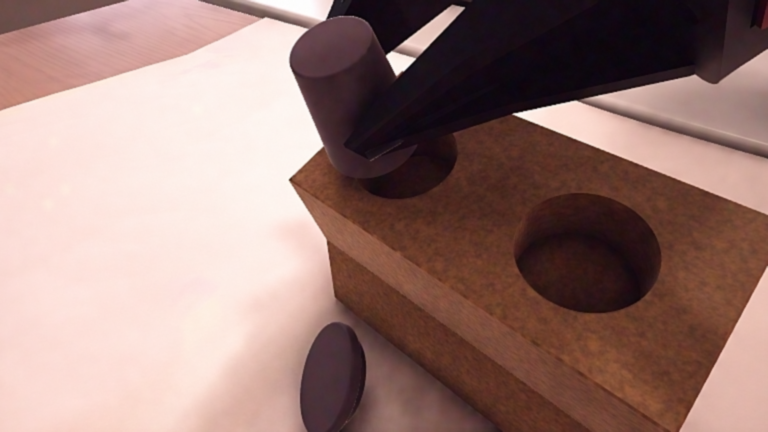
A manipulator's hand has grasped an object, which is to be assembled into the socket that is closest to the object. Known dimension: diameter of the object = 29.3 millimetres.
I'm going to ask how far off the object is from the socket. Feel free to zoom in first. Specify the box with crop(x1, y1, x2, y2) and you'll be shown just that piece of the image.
crop(240, 0, 510, 270)
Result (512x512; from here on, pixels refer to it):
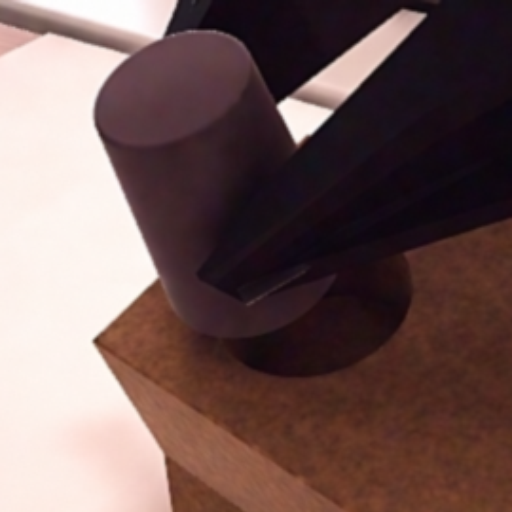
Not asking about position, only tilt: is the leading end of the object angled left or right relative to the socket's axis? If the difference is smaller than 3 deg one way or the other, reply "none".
right
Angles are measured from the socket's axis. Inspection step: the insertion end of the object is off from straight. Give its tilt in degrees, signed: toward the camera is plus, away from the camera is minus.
-2°
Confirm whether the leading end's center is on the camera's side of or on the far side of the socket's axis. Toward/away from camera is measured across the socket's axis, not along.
far side
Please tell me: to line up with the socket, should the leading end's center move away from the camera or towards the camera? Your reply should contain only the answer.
towards
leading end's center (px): [252, 261]
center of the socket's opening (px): [310, 293]
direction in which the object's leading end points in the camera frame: [0.28, 0.49, 0.82]
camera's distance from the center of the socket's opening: 14.1 cm
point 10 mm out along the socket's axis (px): [298, 251]
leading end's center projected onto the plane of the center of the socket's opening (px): [263, 293]
